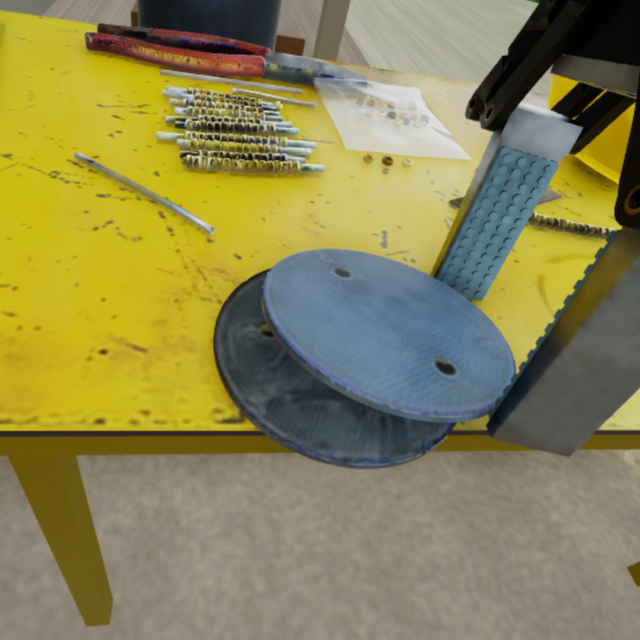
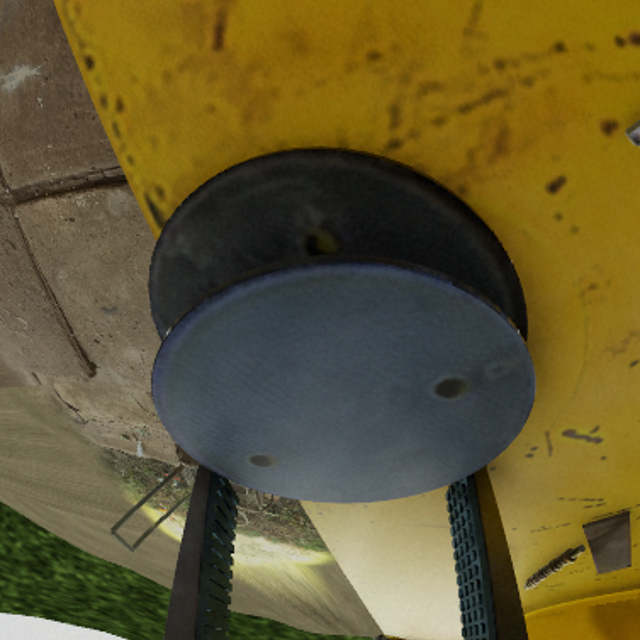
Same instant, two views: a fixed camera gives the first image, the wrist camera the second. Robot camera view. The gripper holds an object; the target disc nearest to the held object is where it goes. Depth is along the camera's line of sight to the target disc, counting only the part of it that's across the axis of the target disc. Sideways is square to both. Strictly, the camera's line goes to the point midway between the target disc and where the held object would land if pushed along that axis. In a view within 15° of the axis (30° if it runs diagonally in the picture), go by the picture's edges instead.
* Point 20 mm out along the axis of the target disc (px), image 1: (357, 303)
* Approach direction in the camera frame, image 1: [-0.17, 0.72, 0.68]
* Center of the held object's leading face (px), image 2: (343, 421)
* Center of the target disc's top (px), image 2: (325, 349)
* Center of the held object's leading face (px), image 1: (386, 320)
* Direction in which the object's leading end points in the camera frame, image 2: [0.02, -0.82, 0.57]
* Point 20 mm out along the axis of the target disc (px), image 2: (304, 419)
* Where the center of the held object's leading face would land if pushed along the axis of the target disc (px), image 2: (349, 391)
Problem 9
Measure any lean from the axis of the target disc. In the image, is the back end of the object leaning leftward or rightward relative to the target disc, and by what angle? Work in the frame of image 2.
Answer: Rightward, 10.0°
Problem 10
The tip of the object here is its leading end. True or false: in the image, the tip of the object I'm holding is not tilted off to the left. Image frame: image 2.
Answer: False
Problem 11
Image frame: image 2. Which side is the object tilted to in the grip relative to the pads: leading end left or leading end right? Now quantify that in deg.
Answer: Can't tell exactly from this view: probably between 33.0 degrees left and 7.0 degrees right. I'd look again from closer, or from another side.
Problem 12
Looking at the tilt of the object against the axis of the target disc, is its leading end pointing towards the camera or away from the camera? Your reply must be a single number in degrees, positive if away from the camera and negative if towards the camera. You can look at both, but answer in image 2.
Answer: -1.3
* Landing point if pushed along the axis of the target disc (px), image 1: (377, 338)
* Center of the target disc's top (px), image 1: (341, 343)
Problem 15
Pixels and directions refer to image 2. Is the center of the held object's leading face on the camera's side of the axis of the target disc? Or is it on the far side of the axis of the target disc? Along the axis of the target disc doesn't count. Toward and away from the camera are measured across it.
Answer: Far side
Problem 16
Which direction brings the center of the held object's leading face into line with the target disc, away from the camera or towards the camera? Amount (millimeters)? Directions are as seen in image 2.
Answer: Towards, 11.9 mm
